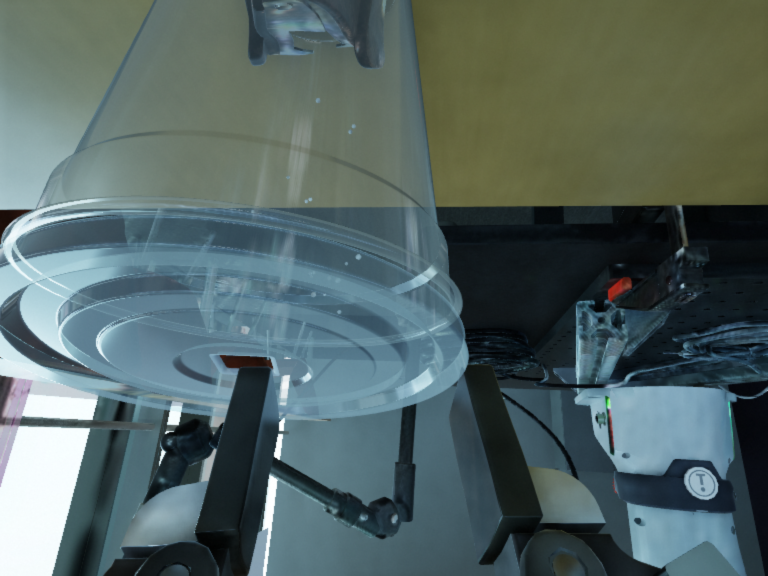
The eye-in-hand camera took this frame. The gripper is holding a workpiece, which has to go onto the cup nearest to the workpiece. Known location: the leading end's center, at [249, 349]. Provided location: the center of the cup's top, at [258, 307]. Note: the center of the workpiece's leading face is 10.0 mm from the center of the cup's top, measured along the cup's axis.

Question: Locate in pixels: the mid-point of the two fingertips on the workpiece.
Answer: [365, 382]
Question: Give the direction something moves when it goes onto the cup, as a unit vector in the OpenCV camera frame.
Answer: [0.05, -0.95, 0.32]
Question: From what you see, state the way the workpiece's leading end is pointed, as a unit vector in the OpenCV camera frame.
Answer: [0.00, -0.87, 0.49]
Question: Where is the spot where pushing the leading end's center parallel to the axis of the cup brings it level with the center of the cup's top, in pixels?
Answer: [255, 307]
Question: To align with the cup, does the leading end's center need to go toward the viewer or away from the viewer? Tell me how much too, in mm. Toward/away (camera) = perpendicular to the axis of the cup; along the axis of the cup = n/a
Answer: 0.4 mm toward
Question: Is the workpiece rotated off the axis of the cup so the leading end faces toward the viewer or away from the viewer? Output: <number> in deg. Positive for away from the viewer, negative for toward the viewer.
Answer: +11
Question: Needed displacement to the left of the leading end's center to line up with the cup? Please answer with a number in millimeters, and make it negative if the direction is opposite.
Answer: -0.6
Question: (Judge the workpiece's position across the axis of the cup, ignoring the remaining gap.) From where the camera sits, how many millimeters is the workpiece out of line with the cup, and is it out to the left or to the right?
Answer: 0.6 mm, to the left
